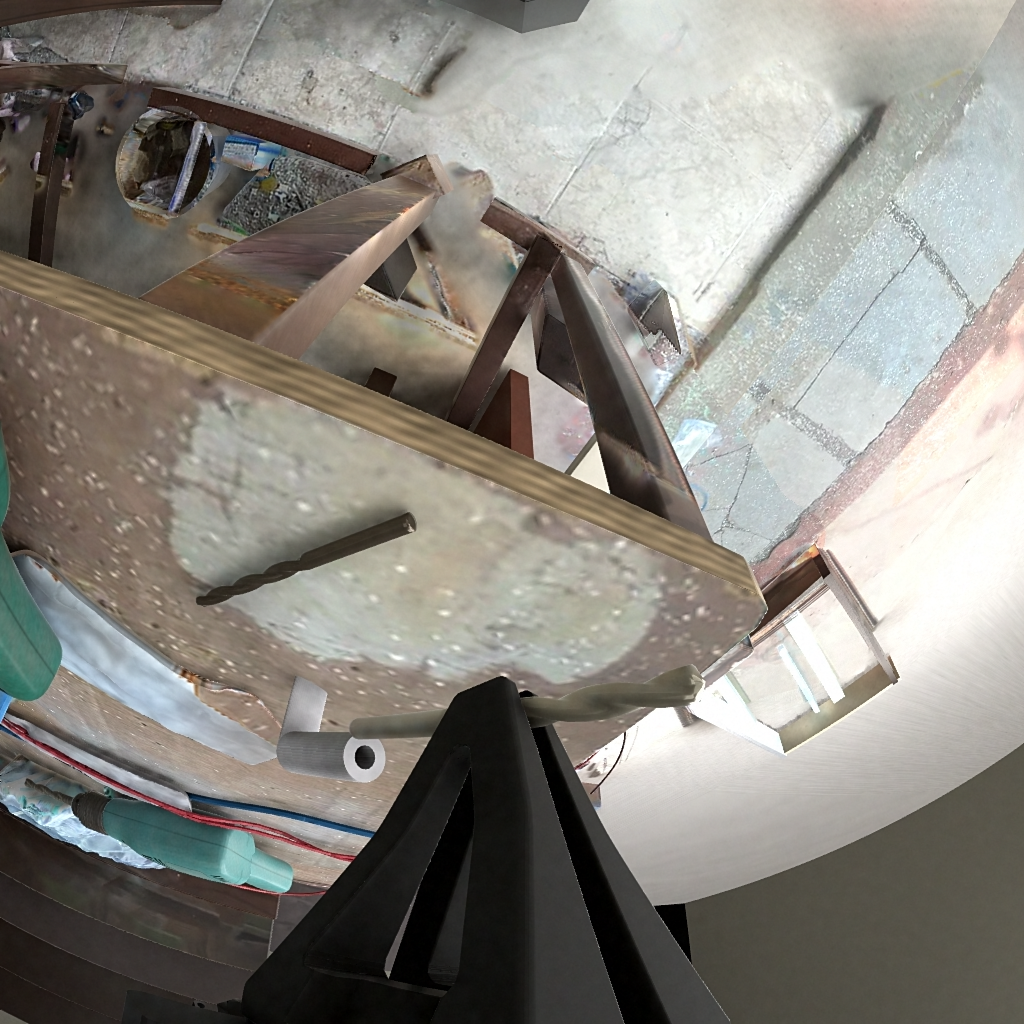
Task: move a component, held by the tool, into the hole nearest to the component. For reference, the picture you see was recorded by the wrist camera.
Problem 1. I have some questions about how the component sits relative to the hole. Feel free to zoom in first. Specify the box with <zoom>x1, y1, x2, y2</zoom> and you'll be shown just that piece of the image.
<zoom>300, 660, 450, 810</zoom>
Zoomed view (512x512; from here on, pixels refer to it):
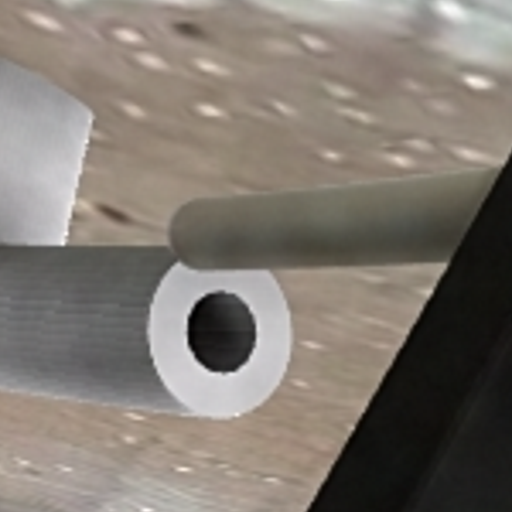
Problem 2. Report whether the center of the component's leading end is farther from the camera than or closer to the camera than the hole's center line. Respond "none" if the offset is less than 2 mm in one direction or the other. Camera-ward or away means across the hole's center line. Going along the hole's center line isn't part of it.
Closer
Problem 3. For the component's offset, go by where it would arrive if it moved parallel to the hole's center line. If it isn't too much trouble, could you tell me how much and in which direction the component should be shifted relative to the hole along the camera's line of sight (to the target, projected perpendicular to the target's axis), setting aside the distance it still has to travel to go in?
5.3 mm away from the camera
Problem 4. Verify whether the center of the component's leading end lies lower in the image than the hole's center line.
No
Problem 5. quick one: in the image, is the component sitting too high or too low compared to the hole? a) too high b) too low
a
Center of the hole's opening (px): [221, 332]
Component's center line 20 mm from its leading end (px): [333, 226]
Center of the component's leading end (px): [199, 234]
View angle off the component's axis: 29°
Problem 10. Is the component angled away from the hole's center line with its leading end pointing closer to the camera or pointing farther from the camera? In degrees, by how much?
5° farther
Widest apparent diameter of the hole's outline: 84 px
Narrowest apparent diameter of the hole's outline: 70 px
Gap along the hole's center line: 4.6 mm
